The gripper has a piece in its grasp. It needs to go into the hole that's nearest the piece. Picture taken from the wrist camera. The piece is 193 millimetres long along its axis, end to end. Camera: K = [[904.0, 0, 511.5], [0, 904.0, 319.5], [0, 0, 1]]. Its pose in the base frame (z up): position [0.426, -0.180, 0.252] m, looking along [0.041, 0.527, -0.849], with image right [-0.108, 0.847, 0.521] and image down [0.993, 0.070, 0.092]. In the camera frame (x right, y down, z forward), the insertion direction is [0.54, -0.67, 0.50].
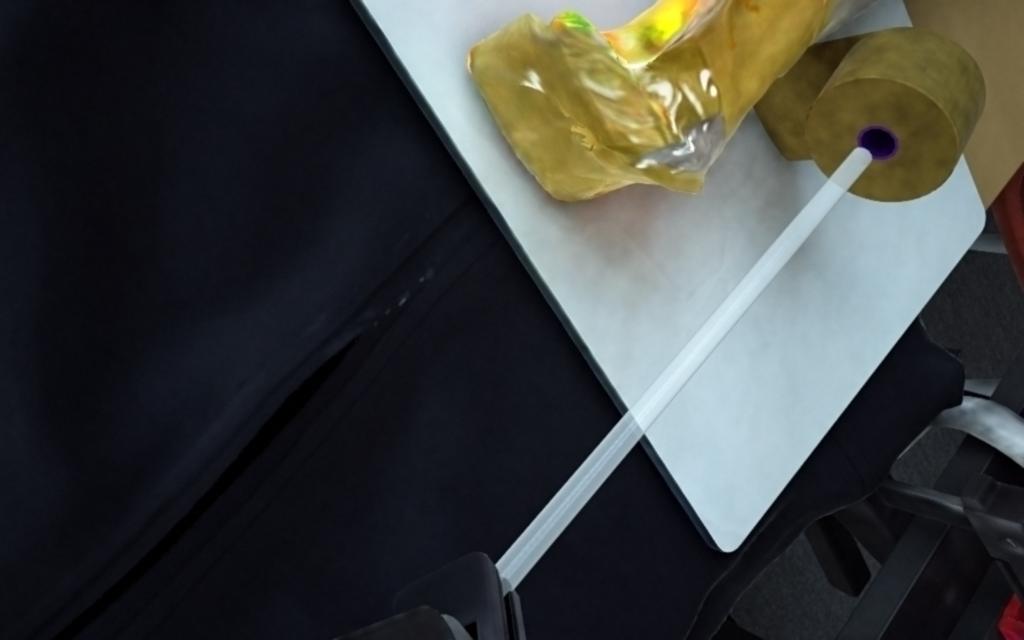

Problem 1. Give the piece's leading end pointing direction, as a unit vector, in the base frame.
[-0.66, 0.74, -0.13]

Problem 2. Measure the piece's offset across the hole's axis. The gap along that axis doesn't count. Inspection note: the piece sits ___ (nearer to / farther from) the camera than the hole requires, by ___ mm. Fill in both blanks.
Farther from, 1.6 mm

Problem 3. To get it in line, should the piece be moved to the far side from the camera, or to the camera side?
To the camera side, 1.6 mm.

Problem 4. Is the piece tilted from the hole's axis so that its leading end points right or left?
Right

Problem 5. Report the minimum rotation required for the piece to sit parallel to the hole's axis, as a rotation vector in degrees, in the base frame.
[-4, -2, 5]

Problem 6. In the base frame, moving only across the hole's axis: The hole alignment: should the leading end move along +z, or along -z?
+z

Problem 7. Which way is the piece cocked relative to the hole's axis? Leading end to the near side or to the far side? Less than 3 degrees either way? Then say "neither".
neither

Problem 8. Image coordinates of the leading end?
(861, 156)

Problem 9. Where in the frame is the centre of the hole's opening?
(877, 143)

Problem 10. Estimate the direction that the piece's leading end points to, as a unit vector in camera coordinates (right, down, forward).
[0.63, -0.61, 0.47]

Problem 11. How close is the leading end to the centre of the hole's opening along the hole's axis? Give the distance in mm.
6.1 mm

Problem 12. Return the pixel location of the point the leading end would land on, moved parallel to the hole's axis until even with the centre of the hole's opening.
(869, 144)

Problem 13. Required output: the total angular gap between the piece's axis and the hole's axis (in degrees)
6
